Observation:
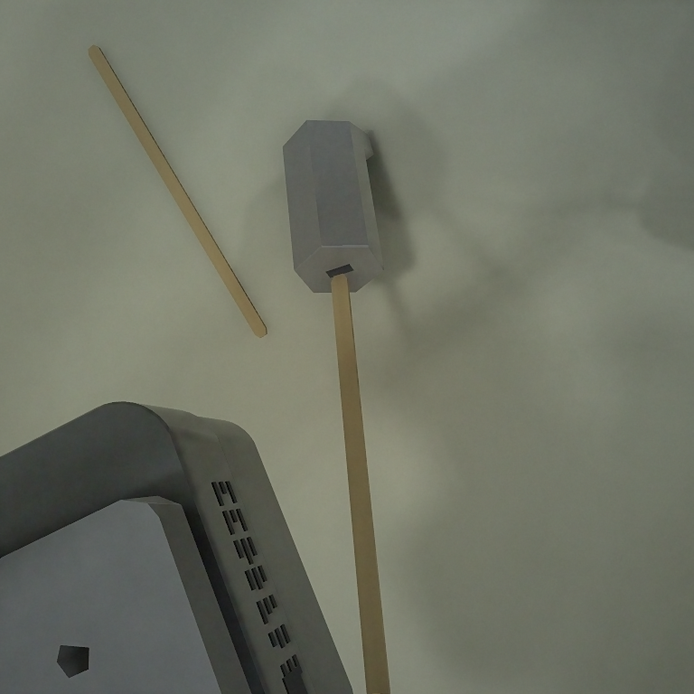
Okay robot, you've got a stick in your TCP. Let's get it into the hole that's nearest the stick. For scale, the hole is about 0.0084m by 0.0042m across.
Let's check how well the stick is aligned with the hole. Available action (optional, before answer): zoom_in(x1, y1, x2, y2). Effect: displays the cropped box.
zoom_in(270, 240, 400, 370)
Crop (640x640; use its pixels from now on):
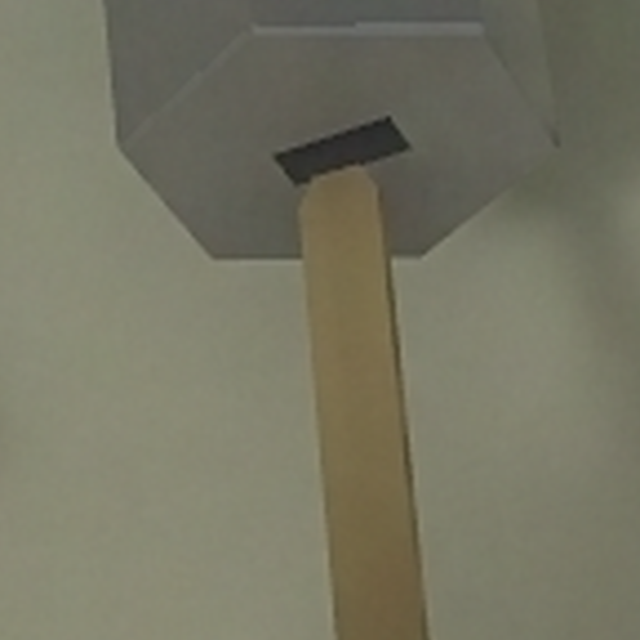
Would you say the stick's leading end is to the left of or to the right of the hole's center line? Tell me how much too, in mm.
0 mm
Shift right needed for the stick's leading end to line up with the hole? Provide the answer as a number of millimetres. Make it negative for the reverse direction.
0
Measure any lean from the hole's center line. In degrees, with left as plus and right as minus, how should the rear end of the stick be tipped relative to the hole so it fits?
-2°
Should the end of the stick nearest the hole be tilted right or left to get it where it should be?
left
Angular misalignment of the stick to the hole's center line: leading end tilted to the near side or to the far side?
Far side
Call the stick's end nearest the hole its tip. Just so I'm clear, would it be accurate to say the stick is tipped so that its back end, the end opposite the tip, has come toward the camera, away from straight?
Yes
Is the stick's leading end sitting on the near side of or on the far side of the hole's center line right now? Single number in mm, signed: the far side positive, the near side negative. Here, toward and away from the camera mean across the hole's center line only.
0
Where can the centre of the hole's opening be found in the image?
(342, 152)
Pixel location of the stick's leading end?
(338, 176)
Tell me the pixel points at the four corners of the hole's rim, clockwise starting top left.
(271, 155), (389, 116), (412, 148), (295, 186)
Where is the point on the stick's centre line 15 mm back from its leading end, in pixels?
(356, 368)
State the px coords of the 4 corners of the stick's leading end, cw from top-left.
(301, 181), (368, 160), (376, 171), (309, 192)
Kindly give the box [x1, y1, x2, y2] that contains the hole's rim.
[271, 116, 412, 186]
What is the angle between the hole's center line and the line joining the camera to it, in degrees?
55
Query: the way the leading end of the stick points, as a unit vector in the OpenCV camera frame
[-0.08, -0.85, 0.52]
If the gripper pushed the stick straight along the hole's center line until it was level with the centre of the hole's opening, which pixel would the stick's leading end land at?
(336, 156)
